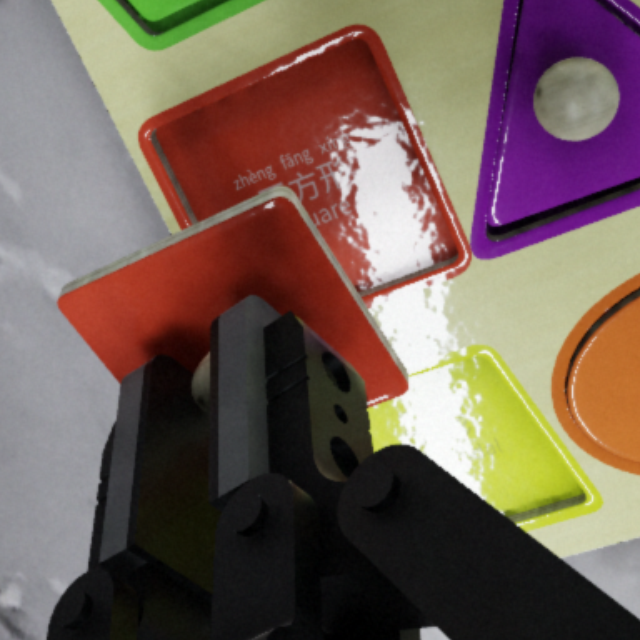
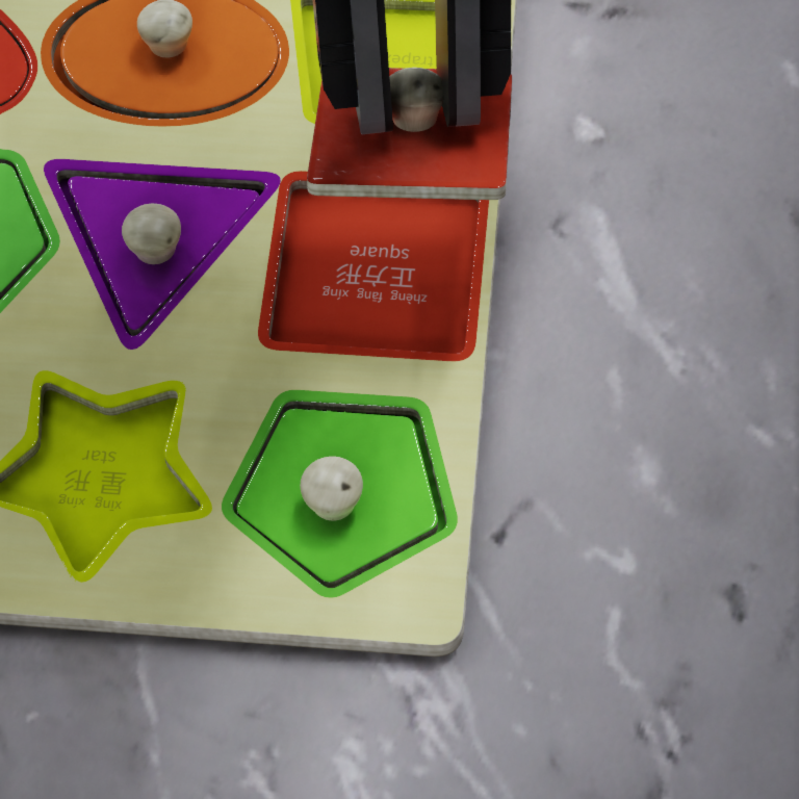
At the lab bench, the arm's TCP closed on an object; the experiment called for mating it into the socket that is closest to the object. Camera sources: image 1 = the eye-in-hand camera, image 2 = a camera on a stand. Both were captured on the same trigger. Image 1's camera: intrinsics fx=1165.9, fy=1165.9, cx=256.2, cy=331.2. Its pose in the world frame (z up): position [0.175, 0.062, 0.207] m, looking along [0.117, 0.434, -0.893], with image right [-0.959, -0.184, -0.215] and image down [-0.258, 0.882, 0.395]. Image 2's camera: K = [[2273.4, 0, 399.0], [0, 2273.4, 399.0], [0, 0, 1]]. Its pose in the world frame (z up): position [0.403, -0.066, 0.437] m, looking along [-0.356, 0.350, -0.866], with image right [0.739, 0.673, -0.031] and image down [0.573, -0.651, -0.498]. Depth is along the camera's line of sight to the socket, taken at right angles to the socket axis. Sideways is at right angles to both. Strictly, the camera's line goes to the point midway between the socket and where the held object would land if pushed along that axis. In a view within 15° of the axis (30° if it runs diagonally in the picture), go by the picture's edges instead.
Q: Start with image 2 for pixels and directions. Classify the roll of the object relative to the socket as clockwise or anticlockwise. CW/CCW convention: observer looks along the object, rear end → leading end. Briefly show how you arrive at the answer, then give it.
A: Across its leading end, its midline runs from (315, 135) to (509, 140)
Matched to the socket, that would run from (316, 133) to (509, 142)
So it's rolled about 2° anticlockwise
=> anticlockwise
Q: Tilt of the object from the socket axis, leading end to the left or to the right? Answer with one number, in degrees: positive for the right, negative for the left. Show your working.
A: Leading end at (412, 137)
10 mm back along its center line: (411, 99)
If it were straight, that would be at (411, 109)
The difference has a component of 1.0 px to the right
At about 4.74 px/mm, that's 1.0 / 4.74 = 0.2 mm
Its rear end leans asin(0.2 / 10) = 1° that way, so its leading end points to the left
=> -1
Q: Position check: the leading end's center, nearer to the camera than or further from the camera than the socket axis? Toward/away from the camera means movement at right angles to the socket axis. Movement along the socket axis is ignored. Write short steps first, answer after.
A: Image 2: leading end at (412, 137), socket at (375, 264)
Image 1: leading end at (236, 333), socket at (302, 196)
Let g be the gap along the axis, d the offset away from image 2's camera, and s the offset to the right in image 2
s ≈ 9.7 mm
In image 2 it looks 26.4 mm out along the axis: 0.55 g + 0.83 d - 0.01 s = 26.4
In image 1 it looks 2.6 mm across the axis (right is positive): 0.9 d - 0.44 s = 2.6
Solving: g = 36.7 mm, d = 7.6 mm
=> further
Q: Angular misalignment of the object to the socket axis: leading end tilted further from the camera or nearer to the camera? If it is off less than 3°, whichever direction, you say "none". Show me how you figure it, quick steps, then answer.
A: If it were straight, the object would be seen about 36° from end-on
It's seen about 53° from end-on
Its rear end leans 53 - 36 = 17° further from the camera, so its leading end points nearer to the camera
=> nearer
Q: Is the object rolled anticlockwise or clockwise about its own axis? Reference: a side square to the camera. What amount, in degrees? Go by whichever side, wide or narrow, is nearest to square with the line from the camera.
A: clockwise, 4°
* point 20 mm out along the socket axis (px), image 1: (280, 231)
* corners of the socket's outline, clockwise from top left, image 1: (144, 132), (364, 32), (463, 261), (248, 340)
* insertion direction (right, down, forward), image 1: [0.22, -0.39, 0.89]
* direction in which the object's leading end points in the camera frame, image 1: [0.07, -0.61, 0.79]
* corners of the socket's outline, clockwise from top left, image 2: (290, 178), (480, 189), (465, 354), (266, 341)
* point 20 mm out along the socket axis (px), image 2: (371, 213)
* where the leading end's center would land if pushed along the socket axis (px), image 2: (416, 233)
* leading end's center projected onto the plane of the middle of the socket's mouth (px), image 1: (282, 256)
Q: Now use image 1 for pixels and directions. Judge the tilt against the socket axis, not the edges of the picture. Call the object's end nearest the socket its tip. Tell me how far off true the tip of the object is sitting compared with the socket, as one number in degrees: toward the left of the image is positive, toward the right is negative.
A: 14°
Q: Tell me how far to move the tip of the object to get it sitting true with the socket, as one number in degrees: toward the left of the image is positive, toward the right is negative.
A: -14°
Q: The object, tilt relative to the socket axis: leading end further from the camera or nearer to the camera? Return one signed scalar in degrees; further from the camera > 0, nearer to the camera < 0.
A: -9
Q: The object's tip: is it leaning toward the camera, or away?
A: toward
